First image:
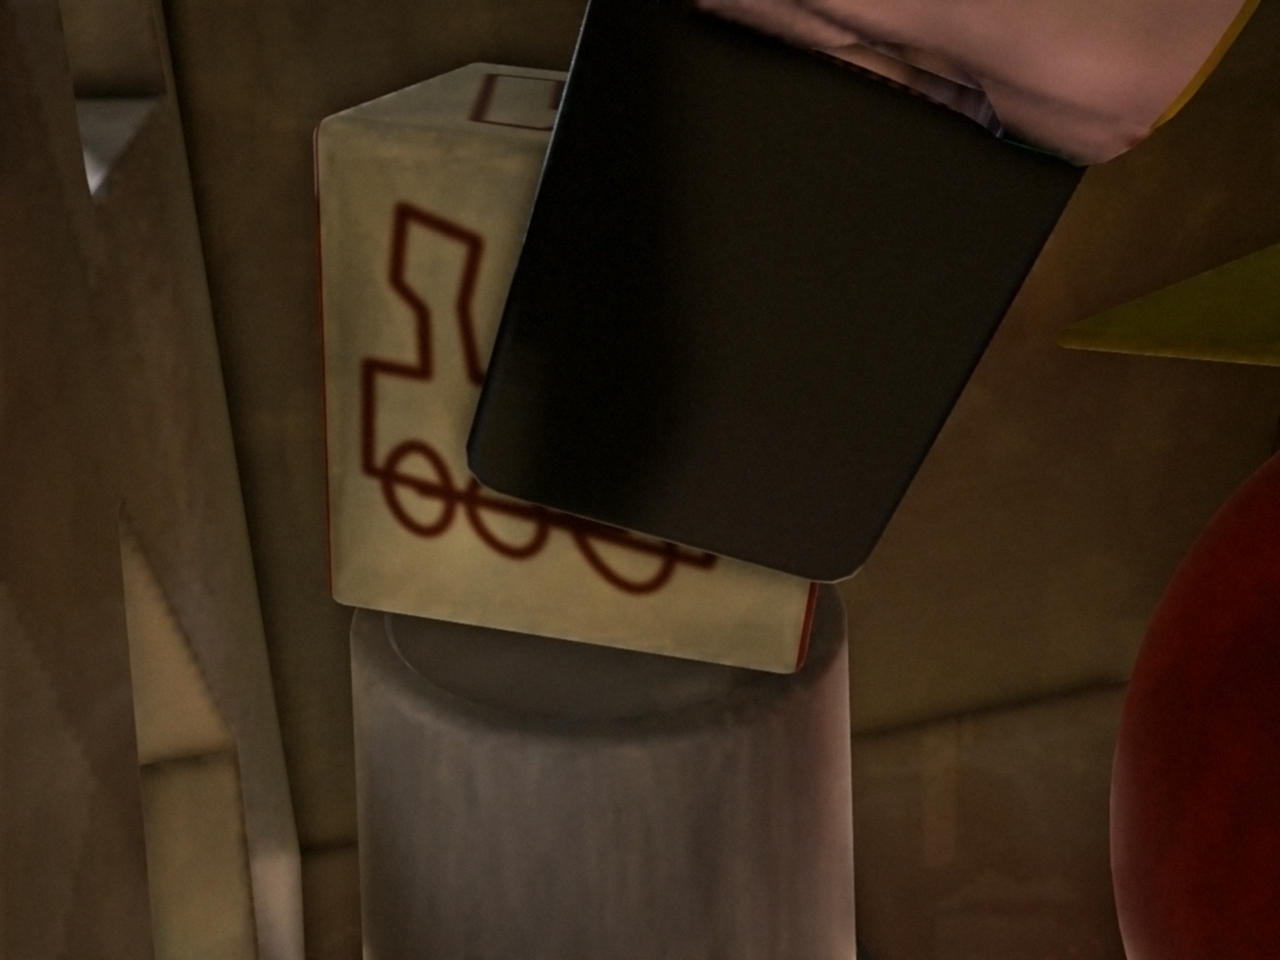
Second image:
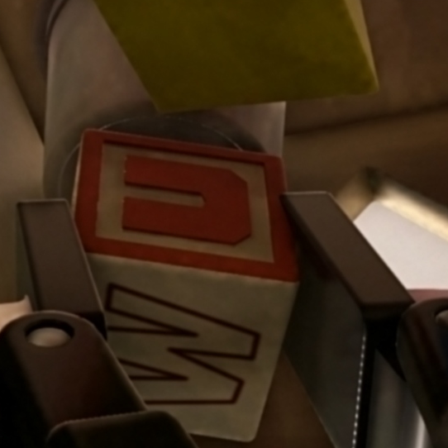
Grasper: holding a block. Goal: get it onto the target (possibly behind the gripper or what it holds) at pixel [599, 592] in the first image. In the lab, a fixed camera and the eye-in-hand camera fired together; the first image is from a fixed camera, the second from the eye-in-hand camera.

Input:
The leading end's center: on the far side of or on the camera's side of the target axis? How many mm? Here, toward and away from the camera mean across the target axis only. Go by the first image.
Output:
2 mm to the camera's side
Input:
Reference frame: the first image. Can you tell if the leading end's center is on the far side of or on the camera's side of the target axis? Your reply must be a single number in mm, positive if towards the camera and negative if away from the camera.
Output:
2
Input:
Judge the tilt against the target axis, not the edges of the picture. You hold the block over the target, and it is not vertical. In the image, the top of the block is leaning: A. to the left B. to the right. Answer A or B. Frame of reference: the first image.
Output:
B
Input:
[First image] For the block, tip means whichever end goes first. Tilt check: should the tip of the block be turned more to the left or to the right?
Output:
right
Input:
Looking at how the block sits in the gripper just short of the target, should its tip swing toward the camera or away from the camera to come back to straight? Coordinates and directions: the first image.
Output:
Its tip should swing 2.2° toward the camera.
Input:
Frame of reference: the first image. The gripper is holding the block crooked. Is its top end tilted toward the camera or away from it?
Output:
toward
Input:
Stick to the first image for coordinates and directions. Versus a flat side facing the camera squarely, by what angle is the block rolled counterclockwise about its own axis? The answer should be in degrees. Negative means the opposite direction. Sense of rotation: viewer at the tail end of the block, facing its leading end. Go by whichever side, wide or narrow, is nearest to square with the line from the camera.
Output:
-7.6
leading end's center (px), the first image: [601, 534]
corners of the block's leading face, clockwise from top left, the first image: [458, 427], [811, 477], [804, 685], [323, 609]
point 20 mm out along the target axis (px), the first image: [592, 339]
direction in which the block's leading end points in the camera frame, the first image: [-0.09, 0.90, 0.44]
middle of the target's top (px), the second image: [158, 197]
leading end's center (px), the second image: [166, 220]
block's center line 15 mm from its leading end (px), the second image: [166, 281]
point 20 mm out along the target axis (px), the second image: [152, 286]
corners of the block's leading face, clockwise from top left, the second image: [83, 124], [284, 152], [244, 308], [59, 281]
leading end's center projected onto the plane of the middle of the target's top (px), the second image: [168, 196]
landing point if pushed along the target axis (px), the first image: [603, 602]
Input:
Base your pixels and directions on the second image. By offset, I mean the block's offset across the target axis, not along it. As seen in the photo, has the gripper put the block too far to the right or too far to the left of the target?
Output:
It has put it too far to the right.
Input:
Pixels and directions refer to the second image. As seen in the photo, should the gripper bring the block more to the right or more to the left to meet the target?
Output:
It should bring it more to the left.
